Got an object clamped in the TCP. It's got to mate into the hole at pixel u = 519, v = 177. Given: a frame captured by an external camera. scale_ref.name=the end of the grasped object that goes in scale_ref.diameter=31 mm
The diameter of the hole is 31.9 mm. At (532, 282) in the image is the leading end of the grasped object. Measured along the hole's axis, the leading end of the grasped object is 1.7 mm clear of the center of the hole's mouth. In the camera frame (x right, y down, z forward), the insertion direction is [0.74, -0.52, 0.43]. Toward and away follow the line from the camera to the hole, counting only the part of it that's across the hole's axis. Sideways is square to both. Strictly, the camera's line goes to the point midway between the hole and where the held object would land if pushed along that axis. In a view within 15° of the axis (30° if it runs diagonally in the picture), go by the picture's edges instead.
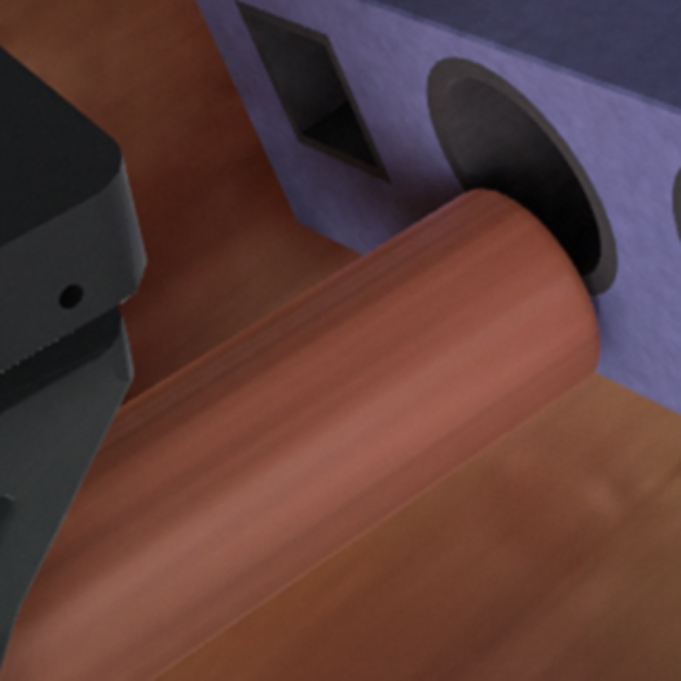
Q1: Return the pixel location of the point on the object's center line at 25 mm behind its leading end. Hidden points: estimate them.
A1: (391, 374)

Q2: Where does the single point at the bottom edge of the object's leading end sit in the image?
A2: (593, 375)

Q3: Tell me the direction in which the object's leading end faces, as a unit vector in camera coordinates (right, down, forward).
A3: [0.76, -0.45, 0.47]

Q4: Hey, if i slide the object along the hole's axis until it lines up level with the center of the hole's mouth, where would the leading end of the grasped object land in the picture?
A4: (541, 275)

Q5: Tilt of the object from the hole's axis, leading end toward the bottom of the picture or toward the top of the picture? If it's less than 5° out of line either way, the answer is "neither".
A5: neither

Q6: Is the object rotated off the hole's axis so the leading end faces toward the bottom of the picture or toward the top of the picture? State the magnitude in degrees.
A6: 4° down

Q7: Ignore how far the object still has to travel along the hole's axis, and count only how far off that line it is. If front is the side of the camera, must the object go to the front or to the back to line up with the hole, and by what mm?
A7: To the front, 15 mm.

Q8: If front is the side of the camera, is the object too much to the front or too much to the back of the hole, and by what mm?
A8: Too much to the back, 15 mm.

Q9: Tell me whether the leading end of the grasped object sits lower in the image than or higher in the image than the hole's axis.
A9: Lower

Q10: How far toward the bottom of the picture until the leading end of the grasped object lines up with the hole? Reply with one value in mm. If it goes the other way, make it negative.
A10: -12

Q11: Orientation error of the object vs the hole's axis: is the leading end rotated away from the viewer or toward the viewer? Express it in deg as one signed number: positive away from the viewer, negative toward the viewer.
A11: 3

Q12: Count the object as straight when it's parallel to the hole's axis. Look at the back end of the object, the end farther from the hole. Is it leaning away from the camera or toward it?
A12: Toward it

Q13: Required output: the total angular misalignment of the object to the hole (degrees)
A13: 5
